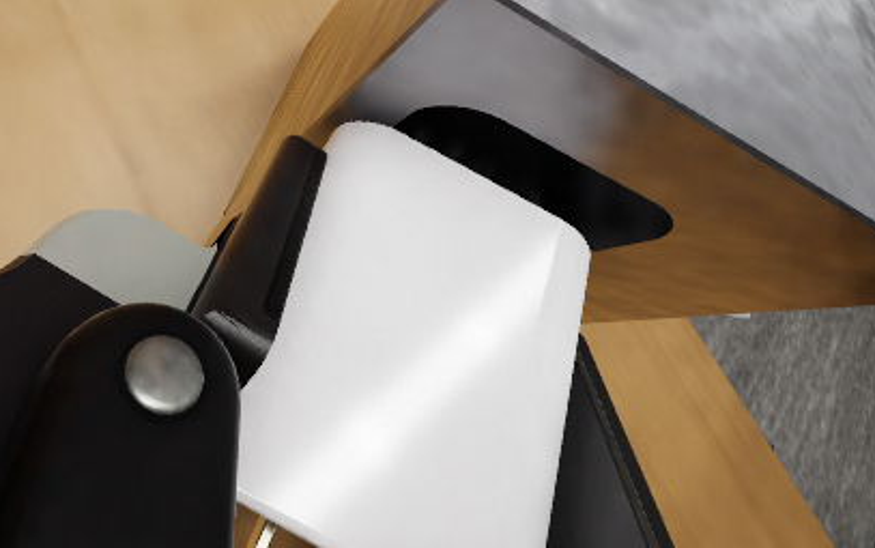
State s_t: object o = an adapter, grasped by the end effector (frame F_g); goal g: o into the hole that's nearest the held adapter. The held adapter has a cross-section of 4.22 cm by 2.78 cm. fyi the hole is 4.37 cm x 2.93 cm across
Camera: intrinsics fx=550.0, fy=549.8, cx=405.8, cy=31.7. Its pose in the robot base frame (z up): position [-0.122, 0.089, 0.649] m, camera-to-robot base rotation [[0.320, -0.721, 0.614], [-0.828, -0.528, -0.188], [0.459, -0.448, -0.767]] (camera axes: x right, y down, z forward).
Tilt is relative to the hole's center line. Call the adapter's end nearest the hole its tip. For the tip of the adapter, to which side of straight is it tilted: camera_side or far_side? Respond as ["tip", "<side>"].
["tip", "far_side"]
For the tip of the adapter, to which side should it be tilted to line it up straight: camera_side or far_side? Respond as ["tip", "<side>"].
["tip", "camera_side"]
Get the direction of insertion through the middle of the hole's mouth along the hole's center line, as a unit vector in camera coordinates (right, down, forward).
[0.27, -0.75, 0.60]
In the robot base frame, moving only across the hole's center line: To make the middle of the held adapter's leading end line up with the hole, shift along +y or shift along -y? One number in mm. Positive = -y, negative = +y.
6.5
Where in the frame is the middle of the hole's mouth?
[516, 189]
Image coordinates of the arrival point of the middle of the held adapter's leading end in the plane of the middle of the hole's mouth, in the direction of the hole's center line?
[451, 184]
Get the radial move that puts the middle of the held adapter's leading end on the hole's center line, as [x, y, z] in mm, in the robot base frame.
[0.4, -6.5, 8.6]
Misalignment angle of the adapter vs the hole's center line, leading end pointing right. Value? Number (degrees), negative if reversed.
6
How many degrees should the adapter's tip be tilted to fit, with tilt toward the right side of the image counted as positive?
-6°
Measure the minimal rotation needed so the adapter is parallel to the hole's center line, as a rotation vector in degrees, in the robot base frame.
[0, -3, 8]
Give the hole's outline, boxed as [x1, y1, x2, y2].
[373, 106, 673, 251]
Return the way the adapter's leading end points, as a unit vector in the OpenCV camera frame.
[0.36, -0.65, 0.66]
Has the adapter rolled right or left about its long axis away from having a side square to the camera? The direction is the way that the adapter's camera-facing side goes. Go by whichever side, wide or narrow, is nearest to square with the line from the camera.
Right
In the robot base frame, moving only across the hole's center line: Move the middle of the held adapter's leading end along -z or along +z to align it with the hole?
+z
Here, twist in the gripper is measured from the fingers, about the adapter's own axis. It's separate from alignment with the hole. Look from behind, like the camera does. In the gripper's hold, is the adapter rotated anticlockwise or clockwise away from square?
It's rotated anticlockwise by 12 degrees.
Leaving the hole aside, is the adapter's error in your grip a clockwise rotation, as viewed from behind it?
No
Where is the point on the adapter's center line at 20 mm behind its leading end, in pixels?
[397, 339]
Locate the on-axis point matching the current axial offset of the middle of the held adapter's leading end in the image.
[511, 215]
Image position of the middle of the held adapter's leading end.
[445, 208]
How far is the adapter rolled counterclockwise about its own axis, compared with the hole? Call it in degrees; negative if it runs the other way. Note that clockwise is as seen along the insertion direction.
11
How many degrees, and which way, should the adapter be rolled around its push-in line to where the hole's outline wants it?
11° clockwise.
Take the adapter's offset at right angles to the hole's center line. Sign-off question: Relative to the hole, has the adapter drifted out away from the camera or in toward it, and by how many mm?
Out away from the camera, 4.2 mm
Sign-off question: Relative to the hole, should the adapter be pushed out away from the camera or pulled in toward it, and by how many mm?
In toward the camera, 4.2 mm
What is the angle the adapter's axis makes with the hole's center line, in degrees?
9
